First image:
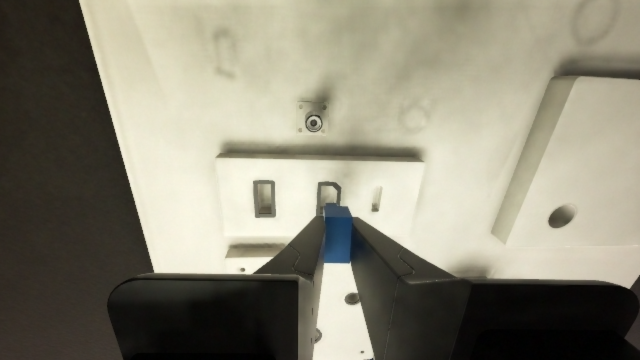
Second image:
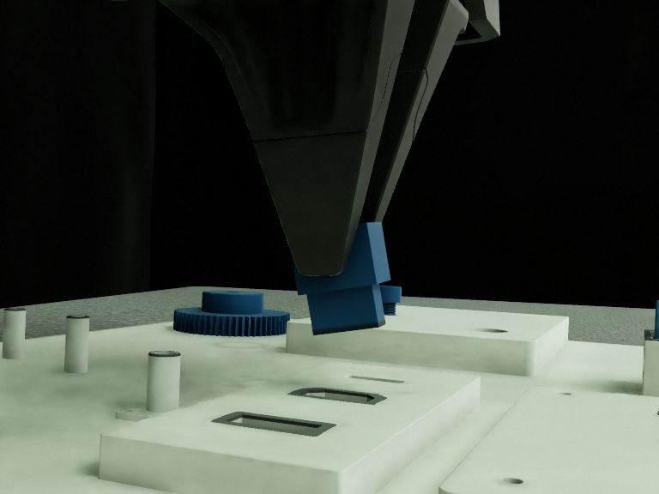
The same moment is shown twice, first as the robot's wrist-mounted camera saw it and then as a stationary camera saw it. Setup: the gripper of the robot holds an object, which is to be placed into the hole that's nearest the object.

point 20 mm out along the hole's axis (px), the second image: (342, 315)
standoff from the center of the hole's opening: 16.7 mm
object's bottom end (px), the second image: (351, 328)
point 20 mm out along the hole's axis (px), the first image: (333, 218)
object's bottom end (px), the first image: (333, 218)
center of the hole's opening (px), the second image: (339, 394)
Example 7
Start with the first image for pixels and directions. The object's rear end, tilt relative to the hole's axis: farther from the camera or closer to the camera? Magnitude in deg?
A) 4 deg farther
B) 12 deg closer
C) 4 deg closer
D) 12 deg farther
B
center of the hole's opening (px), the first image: (328, 200)
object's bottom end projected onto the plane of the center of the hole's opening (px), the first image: (329, 203)
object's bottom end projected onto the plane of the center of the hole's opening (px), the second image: (348, 395)
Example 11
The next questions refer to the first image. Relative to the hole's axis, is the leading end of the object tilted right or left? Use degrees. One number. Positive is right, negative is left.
1
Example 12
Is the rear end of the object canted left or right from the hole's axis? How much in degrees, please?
left, 1 deg
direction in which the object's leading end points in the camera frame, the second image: [0.16, 0.99, -0.01]
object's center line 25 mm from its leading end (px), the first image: (337, 240)
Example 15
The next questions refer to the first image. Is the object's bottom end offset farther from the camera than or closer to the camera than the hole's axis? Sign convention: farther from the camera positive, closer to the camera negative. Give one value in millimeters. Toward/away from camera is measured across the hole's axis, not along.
2.4
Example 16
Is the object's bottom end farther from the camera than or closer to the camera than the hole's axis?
farther
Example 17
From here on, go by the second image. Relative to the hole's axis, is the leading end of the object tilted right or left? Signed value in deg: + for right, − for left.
12
